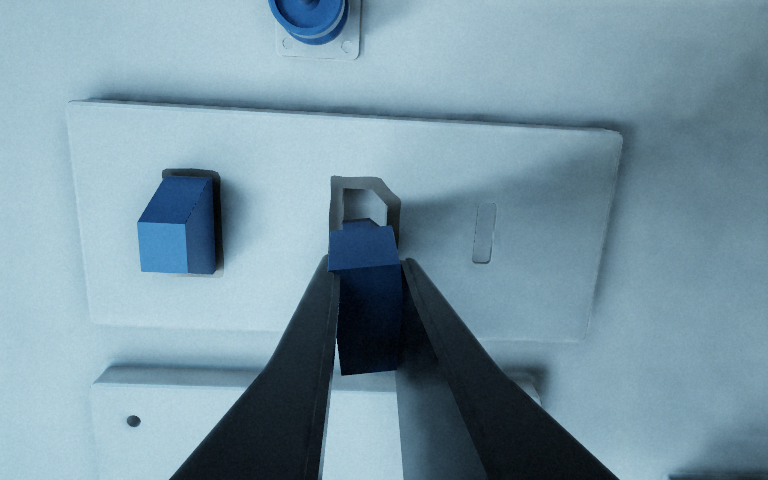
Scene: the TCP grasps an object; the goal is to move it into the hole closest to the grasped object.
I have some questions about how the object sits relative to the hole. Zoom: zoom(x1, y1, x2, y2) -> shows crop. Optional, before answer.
zoom(270, 160, 510, 400)
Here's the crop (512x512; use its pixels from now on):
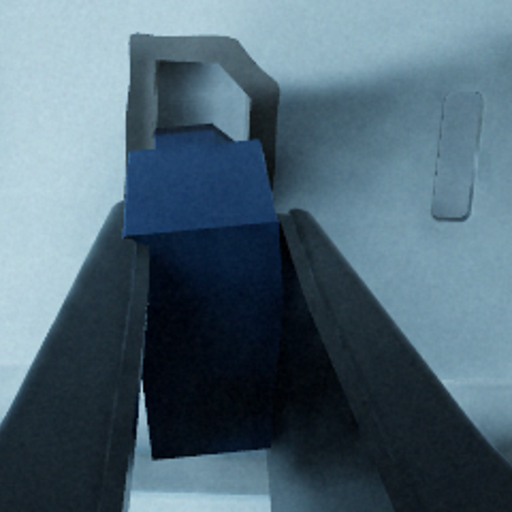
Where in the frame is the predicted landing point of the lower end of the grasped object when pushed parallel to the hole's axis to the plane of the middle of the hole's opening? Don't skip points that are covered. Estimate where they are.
(201, 188)
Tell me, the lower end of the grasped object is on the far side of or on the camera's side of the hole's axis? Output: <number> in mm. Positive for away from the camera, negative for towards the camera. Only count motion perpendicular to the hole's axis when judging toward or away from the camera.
4
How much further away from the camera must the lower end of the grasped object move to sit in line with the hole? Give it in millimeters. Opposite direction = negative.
-4
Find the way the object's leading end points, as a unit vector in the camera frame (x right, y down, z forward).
[-0.07, -0.41, 0.91]
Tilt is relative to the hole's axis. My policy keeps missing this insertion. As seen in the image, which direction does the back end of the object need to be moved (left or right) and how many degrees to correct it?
Left, 2 degrees
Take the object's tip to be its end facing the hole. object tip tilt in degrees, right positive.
-2
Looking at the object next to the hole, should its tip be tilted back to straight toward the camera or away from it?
Its tip should be tilted back away from the camera.
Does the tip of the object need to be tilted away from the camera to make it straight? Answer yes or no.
yes
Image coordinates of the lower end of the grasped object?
(200, 200)
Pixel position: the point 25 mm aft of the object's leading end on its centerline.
(211, 335)
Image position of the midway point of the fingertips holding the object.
(200, 230)
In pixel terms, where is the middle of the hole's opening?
(200, 150)
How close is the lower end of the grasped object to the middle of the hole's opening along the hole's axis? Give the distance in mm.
4 mm
